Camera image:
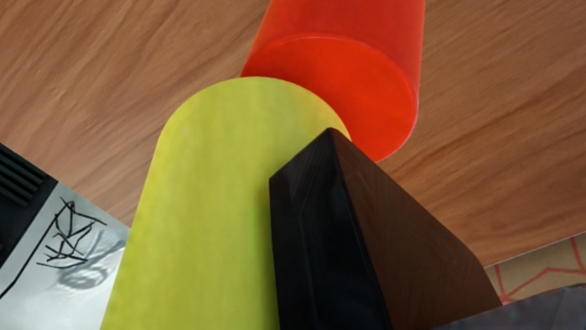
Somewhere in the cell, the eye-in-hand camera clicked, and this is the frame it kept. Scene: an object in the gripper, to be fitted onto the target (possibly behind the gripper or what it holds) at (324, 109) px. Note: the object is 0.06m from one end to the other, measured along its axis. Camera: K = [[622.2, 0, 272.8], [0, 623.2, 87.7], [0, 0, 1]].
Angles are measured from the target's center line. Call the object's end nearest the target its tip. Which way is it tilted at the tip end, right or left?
left

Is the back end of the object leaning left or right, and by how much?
Right, 10°

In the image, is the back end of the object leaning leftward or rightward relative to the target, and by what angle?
Rightward, 10°

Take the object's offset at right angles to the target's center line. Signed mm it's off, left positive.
8.0 mm

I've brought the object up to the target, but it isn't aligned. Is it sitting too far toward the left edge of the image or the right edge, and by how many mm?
The left edge, 8.0 mm

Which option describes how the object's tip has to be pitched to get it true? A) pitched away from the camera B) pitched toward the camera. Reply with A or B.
B

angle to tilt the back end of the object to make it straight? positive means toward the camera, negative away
-21°

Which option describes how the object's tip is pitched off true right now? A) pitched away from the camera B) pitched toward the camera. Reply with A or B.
A

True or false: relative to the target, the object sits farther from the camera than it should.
True

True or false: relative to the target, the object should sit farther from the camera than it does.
False

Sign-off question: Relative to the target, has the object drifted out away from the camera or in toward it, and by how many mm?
Out away from the camera, 1.9 mm
